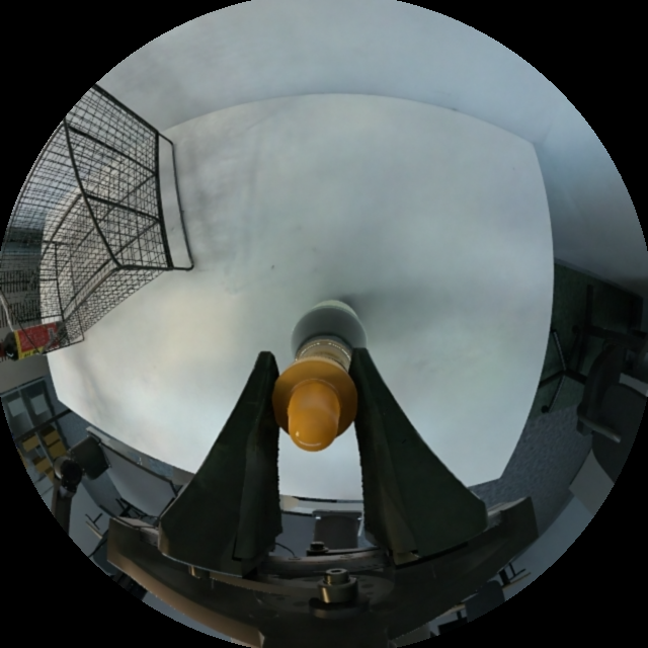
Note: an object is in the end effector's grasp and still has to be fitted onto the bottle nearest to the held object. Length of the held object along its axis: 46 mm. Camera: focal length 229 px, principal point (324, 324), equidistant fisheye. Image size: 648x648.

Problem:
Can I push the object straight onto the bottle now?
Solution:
No. Tilt the object's tail end 2 degrees left and 14 degrees farther from the camera, pivoting on its leading end. Shift the object 1.9 mm right and 1.9 mm closer to the camera. Then guide it straight on.

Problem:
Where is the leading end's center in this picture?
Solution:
(315, 391)

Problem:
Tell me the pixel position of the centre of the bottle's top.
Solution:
(321, 384)

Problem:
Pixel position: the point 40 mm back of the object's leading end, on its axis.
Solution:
(313, 426)

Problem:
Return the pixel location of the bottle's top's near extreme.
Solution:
(327, 356)

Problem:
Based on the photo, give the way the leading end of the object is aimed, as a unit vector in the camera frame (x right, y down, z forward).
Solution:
[-0.02, 0.08, 1.00]

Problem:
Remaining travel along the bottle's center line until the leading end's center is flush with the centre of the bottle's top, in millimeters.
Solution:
5.0 mm

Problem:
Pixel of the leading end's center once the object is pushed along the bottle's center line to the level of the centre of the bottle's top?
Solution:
(316, 387)

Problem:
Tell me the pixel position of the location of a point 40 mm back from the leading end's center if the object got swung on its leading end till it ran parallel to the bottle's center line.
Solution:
(299, 456)
